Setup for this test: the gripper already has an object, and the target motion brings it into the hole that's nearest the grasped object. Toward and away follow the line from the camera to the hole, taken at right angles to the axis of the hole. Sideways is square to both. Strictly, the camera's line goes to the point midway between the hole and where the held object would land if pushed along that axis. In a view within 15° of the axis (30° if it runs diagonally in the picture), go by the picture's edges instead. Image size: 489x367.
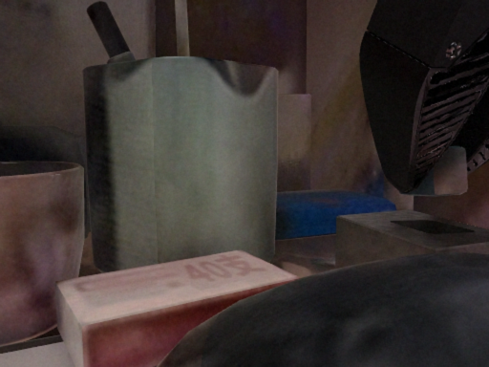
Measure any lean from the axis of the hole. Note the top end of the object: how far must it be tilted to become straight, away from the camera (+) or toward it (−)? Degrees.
-4°
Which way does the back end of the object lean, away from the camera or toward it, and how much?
Away from the camera, 4 degrees.
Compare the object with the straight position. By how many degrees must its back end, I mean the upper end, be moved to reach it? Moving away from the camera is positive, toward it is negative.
-4°
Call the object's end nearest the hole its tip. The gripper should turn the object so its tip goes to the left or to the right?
So the tip goes to the left.
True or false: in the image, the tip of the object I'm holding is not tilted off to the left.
True
